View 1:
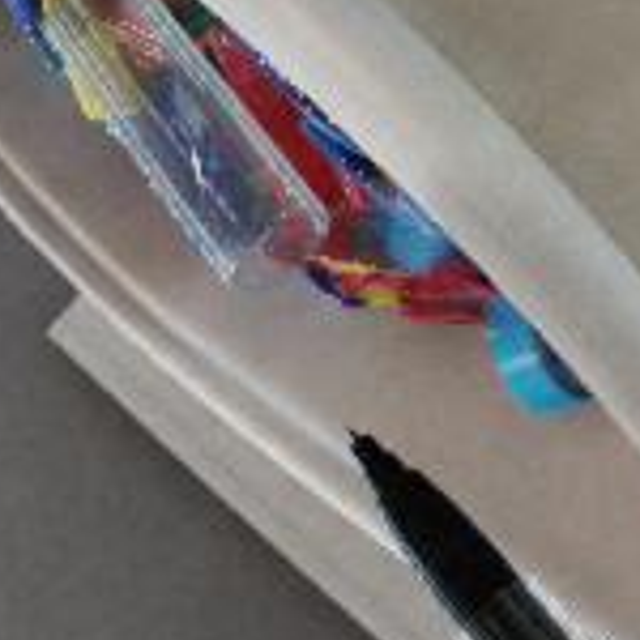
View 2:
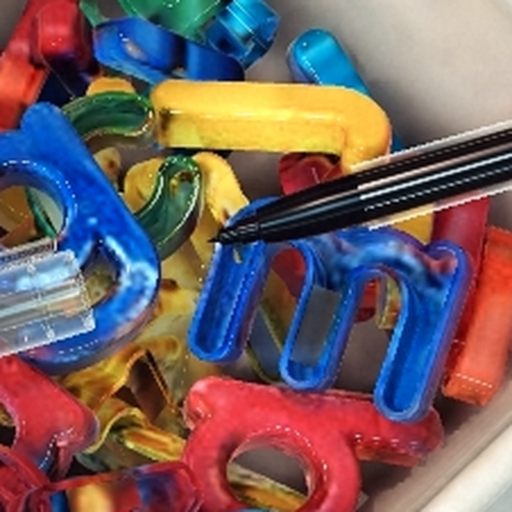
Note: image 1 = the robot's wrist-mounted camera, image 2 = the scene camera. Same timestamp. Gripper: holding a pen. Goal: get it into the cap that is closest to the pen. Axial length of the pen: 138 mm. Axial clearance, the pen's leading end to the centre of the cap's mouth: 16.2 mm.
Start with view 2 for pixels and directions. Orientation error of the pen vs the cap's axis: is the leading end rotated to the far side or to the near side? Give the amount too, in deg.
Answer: 0 degrees
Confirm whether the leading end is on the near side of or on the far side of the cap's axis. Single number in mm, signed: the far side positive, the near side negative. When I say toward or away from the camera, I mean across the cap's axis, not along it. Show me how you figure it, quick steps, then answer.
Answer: View 2: leading end at (204, 242), cap at (82, 289)
View 1: leading end at (345, 424), cap at (280, 251)
Let g be the gap along the axis, d the offset away from view 2's camera, and s the offset downward in view 2
s ≈ -1.2 mm
In view 2 it looks 15.9 mm out along the axis: 1.0 g + 0.07 d = 15.9
In view 1 it looks -4.4 mm across the axis (right is positive): 0.97 d + 0.25 s = -4.4
Solving: g = 16.2 mm, d = -4.2 mm
Final answer: -4.2
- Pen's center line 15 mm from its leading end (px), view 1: (457, 562)
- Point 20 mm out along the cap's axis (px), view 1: (415, 423)
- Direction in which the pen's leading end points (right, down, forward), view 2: [-0.96, 0.28, -0.03]
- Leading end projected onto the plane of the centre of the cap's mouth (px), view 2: (77, 280)
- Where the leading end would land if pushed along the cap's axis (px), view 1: (239, 285)
